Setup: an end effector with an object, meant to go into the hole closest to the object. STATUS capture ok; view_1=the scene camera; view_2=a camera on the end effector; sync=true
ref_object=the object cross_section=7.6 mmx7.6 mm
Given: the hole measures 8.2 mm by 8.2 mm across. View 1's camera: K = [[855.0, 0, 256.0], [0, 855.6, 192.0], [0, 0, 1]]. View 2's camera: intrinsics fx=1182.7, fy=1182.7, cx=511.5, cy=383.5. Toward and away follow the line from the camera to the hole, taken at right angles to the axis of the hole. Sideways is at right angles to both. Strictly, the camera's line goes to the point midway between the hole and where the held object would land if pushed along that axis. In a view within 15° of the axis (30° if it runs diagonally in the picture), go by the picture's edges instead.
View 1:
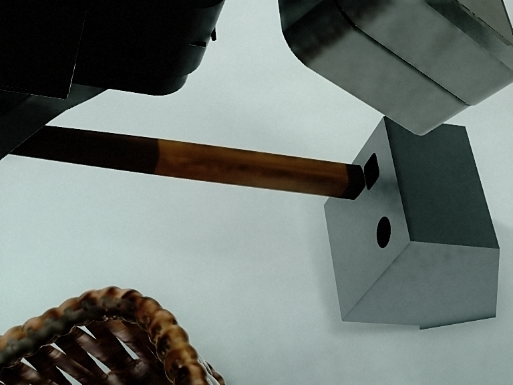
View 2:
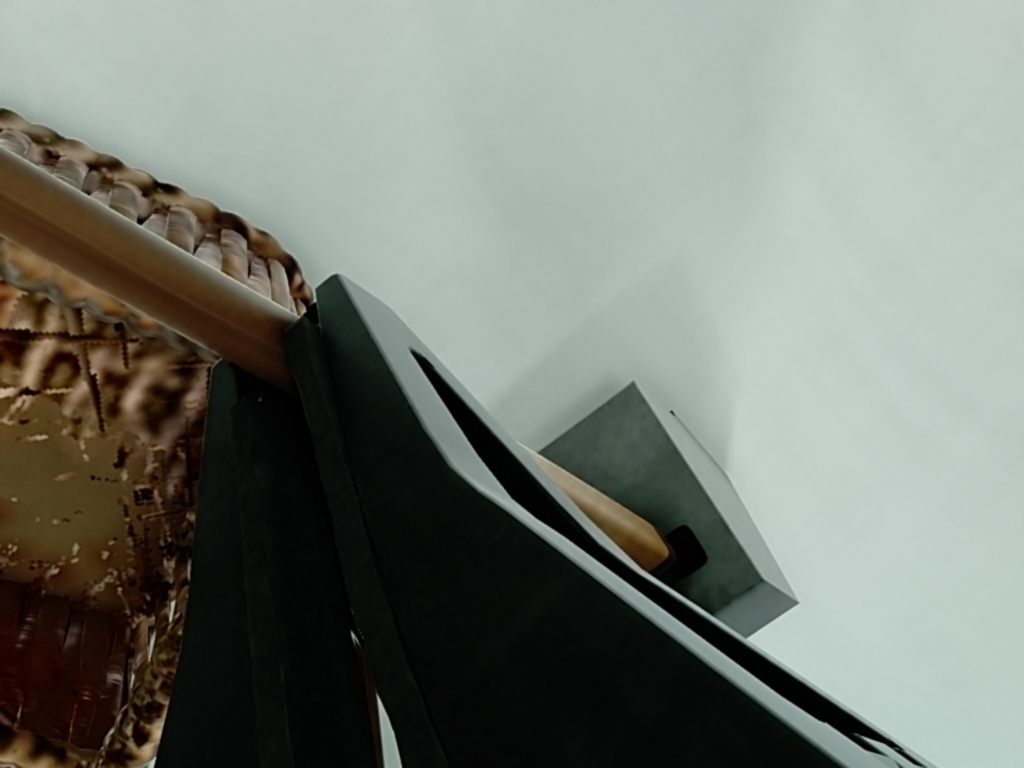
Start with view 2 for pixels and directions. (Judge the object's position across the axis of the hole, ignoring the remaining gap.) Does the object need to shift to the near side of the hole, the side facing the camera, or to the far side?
near

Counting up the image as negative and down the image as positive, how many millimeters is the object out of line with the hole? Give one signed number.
+3 mm

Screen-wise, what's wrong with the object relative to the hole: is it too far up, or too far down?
It's too far down on the screen.

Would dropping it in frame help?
No
